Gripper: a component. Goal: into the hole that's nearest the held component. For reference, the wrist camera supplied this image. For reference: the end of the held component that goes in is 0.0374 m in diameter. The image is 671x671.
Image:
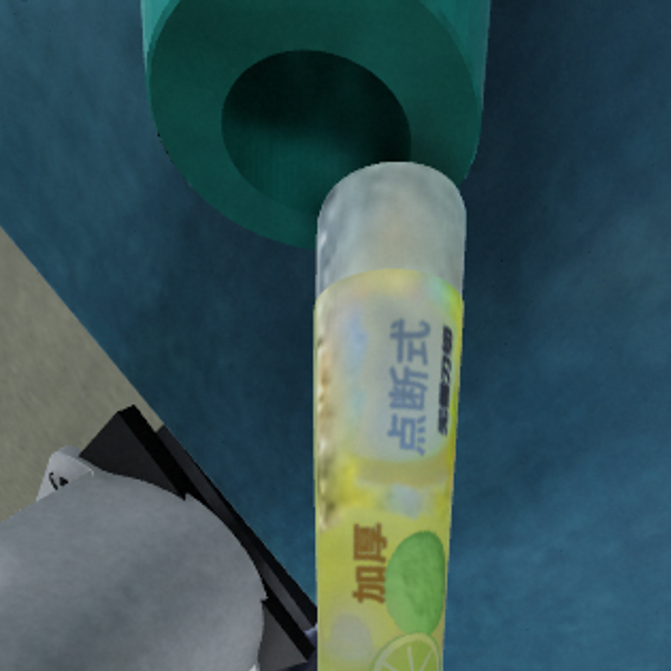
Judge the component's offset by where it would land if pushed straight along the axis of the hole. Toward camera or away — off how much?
15.5 mm away from the camera.

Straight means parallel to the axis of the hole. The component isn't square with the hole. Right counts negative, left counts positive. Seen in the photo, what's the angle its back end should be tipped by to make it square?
2°

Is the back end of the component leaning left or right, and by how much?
Right, 2°

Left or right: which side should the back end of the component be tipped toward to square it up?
Left

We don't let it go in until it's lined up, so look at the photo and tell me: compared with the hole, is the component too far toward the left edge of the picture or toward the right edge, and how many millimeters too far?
Toward the right edge, 16.7 mm
